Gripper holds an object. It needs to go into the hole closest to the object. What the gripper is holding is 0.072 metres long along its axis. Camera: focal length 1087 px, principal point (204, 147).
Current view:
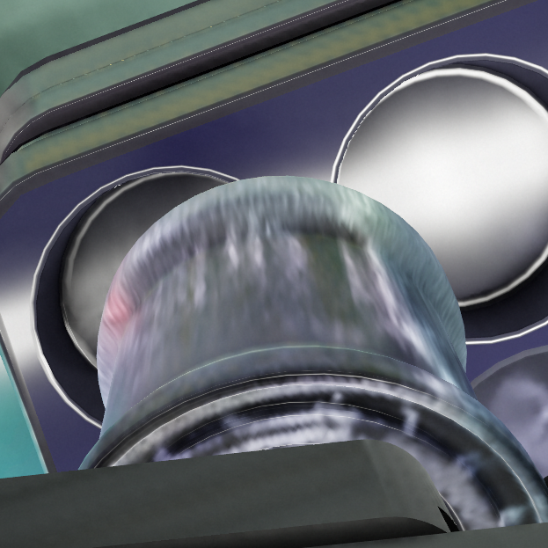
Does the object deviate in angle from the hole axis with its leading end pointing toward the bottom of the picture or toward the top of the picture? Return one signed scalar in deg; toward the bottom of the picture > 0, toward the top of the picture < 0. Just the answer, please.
-16

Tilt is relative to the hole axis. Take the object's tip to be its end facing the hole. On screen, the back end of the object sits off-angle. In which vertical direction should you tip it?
Up

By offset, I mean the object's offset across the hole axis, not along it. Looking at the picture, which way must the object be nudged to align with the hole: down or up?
Down

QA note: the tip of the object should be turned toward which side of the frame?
Right

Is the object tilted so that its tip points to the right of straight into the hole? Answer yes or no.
no

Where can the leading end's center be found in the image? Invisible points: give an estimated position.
(278, 338)

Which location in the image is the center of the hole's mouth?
(171, 306)

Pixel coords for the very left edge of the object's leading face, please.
(102, 339)

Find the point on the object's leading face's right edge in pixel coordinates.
(454, 336)

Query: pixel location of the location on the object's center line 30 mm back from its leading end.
(287, 423)

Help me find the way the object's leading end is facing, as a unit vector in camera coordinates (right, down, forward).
[0.01, -0.33, 0.94]

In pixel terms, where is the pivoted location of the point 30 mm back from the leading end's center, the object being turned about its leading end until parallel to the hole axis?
(282, 377)

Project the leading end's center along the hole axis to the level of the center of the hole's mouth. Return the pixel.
(271, 278)
